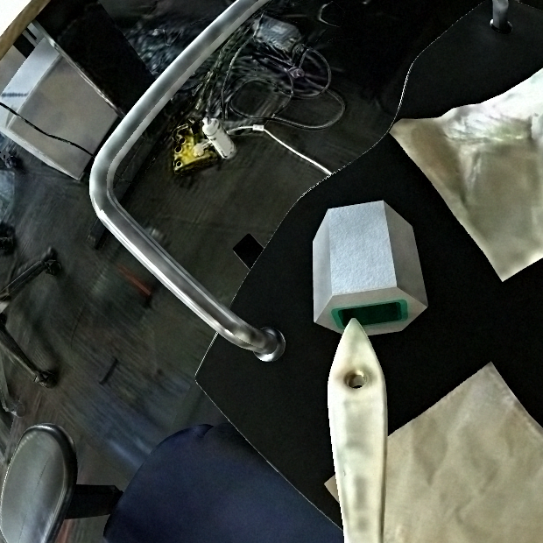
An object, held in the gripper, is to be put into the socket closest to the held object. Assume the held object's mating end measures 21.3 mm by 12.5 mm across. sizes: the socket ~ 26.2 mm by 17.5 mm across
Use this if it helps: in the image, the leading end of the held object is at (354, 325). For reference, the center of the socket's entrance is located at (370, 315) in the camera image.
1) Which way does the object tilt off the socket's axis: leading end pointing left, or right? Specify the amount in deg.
1° right

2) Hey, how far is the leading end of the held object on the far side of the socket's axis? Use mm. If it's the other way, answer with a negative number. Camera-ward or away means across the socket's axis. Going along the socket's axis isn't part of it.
+1.5

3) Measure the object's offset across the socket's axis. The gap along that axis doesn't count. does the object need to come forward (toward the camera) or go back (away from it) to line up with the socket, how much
forward, 1.5 mm

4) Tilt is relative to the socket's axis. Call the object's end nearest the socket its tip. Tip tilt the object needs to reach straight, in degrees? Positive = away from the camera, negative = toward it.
-12°

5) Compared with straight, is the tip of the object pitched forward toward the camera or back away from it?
The tip is pitched back away from the camera.

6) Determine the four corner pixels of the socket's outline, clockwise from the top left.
(336, 310), (400, 301), (402, 319), (343, 327)

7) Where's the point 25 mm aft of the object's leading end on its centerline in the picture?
(357, 376)

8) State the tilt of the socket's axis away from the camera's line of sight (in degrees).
64

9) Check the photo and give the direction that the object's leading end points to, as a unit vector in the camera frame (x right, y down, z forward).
[-0.04, -0.66, 0.75]

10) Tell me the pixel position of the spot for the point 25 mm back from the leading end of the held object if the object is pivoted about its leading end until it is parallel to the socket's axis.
(359, 381)

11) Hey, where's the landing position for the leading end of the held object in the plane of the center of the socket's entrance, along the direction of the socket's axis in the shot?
(354, 318)
